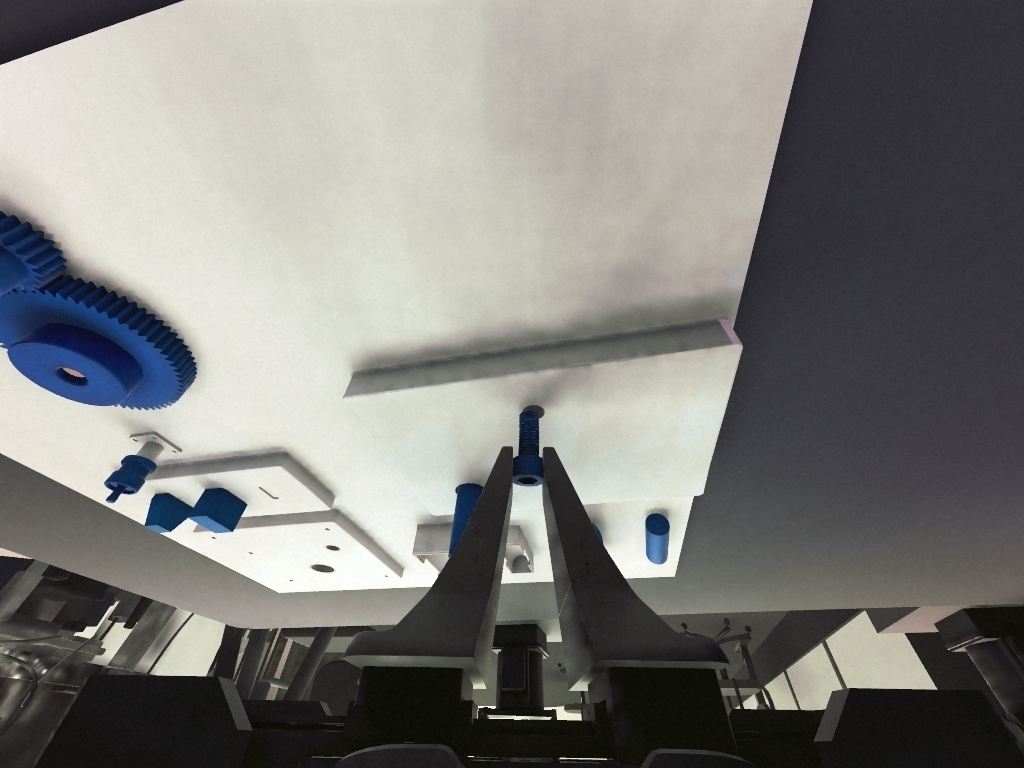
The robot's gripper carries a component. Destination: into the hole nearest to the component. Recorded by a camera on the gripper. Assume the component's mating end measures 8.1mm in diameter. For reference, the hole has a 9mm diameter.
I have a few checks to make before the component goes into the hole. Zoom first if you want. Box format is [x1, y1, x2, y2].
[480, 370, 590, 480]
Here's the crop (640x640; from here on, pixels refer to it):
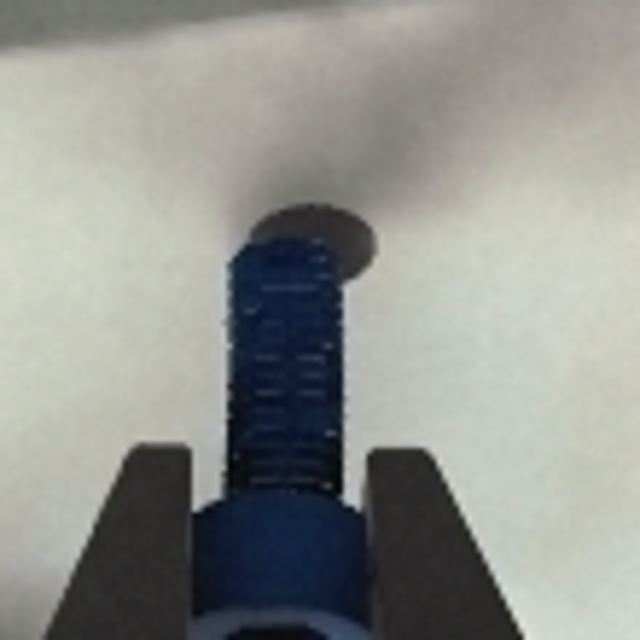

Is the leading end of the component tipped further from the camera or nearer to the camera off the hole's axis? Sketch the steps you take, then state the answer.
Leading end at [285, 260]
20 mm back along its center line: [280, 526]
If it were straight, that would be at [286, 501]
The difference has a component of 28.0 px further from the camera
At about 8.72 px/mm, that's 28.0 / 8.72 = 3.2 mm
Its back end leans asin(3.2 / 20) = 9° that way, so its leading end points nearer to the camera
So: nearer

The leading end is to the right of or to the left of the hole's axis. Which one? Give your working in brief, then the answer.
Leading end at [285, 260], hole at [312, 248]
Gap along the axis ≈ 1.5 mm
Pushed straight in, it lands at [285, 244]
Its miss has a component of 26.6 px to the left
Scale that way ≈ 14.18 px/mm
Offset = 26.6 / 14.18 = 1.9 mm
So: left

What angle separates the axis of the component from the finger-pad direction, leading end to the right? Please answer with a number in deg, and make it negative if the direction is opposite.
2
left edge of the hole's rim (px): [247, 248]
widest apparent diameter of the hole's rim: 127 px
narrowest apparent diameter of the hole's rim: 82 px
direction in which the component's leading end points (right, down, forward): [0.04, -0.82, 0.57]
